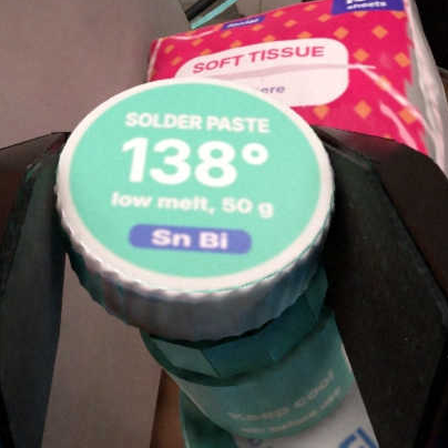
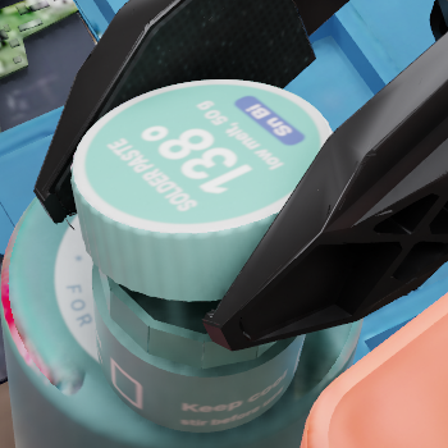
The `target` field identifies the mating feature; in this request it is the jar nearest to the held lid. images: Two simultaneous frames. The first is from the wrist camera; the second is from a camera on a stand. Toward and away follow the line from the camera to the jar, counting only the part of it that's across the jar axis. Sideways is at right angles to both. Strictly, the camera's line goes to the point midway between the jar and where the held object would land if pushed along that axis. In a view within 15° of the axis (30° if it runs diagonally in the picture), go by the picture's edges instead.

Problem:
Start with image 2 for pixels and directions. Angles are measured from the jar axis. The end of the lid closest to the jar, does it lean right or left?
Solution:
It leans right.
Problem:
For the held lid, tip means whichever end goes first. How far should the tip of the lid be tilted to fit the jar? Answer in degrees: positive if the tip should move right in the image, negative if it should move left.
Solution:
-11°
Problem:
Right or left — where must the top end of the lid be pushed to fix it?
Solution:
It must be pushed to the right.
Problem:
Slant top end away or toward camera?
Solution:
toward
